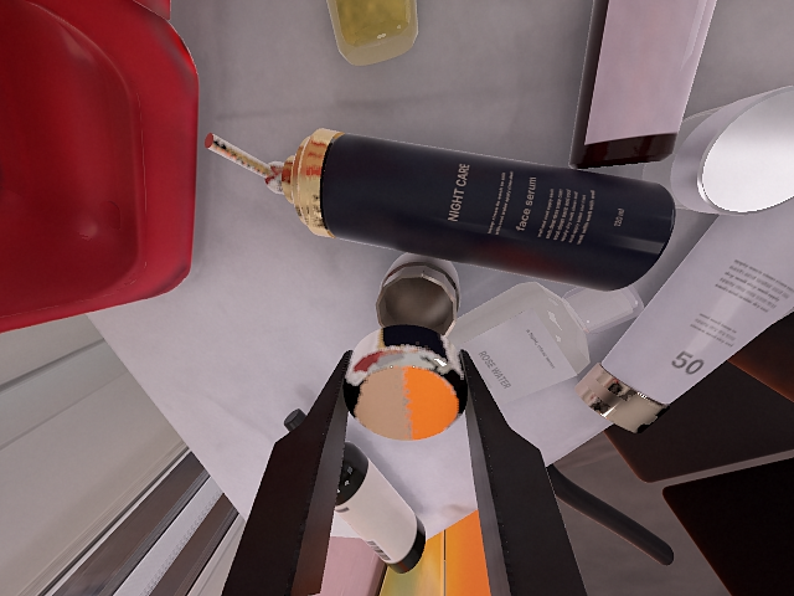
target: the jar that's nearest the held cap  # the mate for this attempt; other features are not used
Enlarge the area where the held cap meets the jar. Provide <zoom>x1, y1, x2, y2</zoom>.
<zoom>300, 230, 530, 460</zoom>
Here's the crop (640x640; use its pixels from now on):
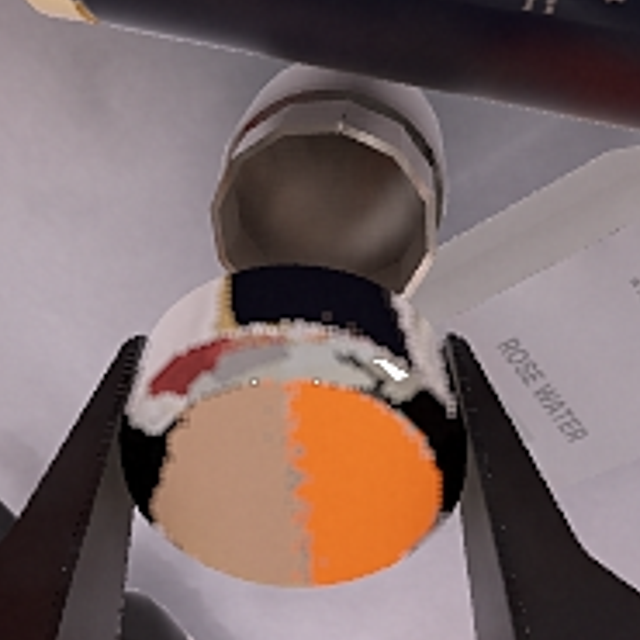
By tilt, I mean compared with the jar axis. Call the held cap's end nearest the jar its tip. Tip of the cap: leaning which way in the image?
Left
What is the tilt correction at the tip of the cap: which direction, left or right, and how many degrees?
Right, 7.5°
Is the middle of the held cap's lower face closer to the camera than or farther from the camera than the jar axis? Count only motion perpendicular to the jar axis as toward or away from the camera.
farther
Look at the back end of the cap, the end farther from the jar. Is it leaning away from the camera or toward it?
Away
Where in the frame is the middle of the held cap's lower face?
(293, 394)
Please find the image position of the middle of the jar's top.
(321, 231)
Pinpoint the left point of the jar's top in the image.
(210, 205)
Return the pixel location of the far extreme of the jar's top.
(300, 324)
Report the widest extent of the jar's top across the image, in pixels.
230
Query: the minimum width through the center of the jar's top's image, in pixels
202
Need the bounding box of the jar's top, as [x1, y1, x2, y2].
[211, 123, 437, 326]
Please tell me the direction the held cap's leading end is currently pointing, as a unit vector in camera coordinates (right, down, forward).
[0.05, -0.47, 0.88]
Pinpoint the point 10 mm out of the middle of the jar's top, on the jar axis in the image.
(314, 262)
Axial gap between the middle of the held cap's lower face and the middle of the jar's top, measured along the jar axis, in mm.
26.9 mm
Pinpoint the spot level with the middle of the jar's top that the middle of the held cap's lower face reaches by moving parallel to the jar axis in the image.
(317, 285)
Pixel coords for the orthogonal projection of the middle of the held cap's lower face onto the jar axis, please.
(298, 330)
